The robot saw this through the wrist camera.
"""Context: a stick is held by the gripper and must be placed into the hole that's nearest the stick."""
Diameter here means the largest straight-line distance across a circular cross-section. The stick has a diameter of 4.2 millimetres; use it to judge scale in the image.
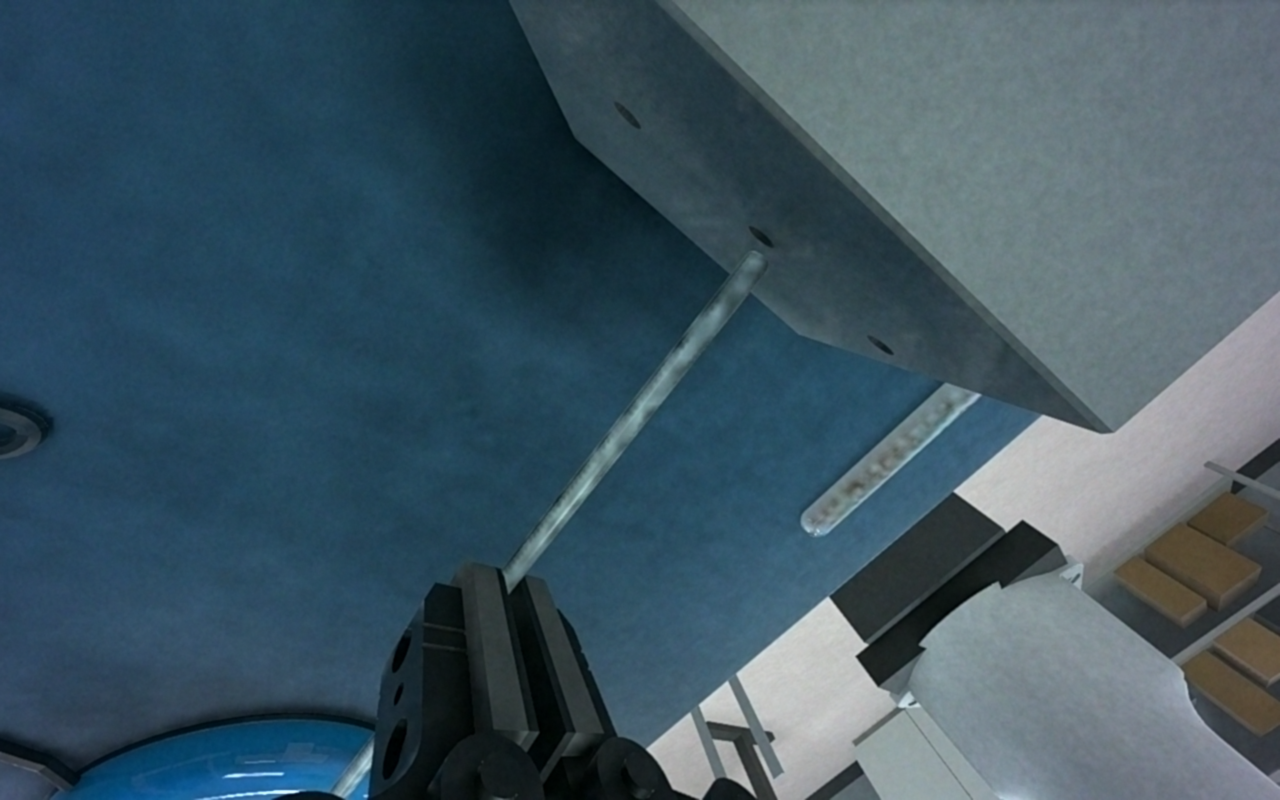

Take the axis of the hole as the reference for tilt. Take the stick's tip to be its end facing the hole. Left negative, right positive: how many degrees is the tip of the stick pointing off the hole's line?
-2°
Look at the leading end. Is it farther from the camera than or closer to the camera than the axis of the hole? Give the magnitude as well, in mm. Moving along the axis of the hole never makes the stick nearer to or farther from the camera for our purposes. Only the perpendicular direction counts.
Closer, 2.8 mm
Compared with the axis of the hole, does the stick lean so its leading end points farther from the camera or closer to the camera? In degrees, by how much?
0°
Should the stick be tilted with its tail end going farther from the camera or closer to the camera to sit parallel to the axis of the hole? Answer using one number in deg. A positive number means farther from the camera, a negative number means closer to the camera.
0
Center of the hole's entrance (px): (761, 237)
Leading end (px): (761, 256)
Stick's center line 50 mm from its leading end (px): (584, 481)
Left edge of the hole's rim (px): (748, 226)
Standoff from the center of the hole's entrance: 2.8 mm
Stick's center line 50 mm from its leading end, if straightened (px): (576, 475)
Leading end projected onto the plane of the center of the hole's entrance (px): (773, 241)
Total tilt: 2°
